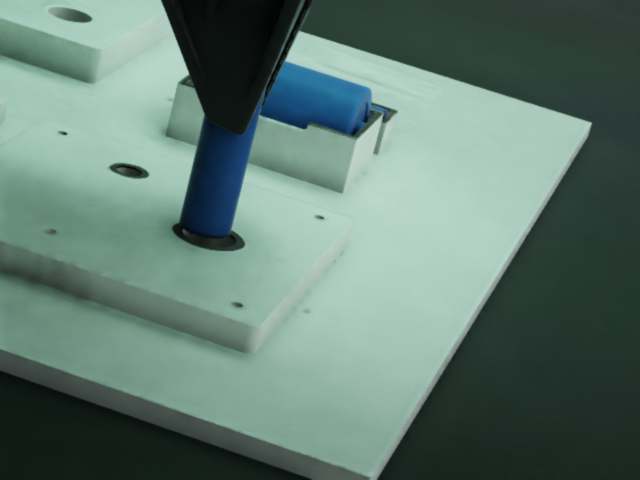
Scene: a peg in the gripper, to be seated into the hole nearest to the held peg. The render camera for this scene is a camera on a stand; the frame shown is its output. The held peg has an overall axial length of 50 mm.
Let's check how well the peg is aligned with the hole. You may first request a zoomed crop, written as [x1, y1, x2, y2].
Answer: [100, 60, 290, 250]
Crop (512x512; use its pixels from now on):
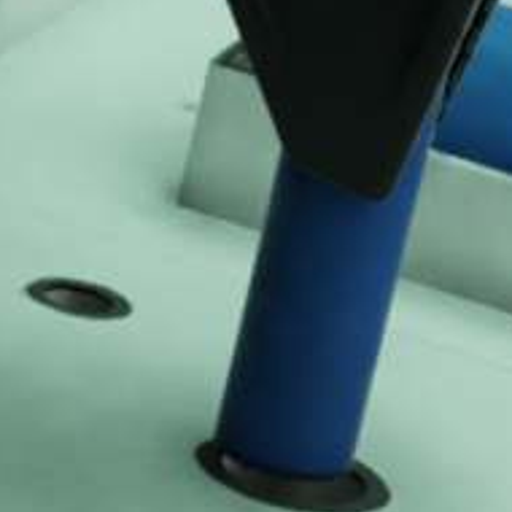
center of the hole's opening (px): (294, 473)
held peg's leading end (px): (281, 454)
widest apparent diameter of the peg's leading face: 141 px
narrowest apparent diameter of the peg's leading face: 50 px
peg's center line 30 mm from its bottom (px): (340, 209)
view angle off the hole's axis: 69°
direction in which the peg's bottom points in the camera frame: [-0.24, 0.91, 0.35]
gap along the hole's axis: 1.7 mm
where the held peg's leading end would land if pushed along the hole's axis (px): (278, 468)
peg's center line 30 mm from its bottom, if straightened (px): (341, 208)
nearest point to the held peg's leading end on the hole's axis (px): (298, 459)
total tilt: 0°
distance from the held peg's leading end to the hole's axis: 2.0 mm
